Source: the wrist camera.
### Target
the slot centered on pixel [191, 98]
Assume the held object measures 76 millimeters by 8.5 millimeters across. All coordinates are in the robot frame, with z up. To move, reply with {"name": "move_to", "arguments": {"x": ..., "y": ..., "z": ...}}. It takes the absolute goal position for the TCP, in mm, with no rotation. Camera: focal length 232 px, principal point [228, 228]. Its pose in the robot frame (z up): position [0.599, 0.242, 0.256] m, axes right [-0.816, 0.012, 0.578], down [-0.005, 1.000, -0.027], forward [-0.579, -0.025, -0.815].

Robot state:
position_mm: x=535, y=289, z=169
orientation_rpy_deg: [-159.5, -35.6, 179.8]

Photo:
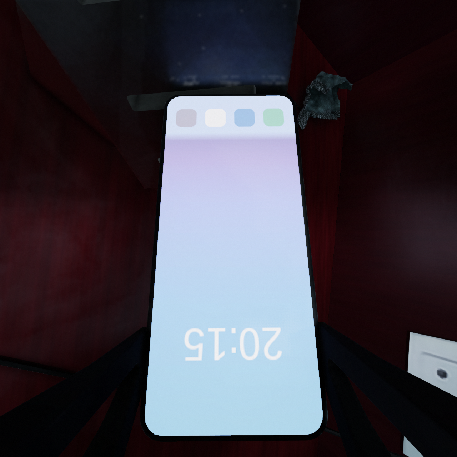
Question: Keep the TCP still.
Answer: {"name": "move_to", "arguments": {"x": 535, "y": 289, "z": 169}}

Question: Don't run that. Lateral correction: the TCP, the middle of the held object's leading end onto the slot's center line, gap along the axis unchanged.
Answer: {"name": "move_to", "arguments": {"x": 553, "y": 290, "z": 154}}
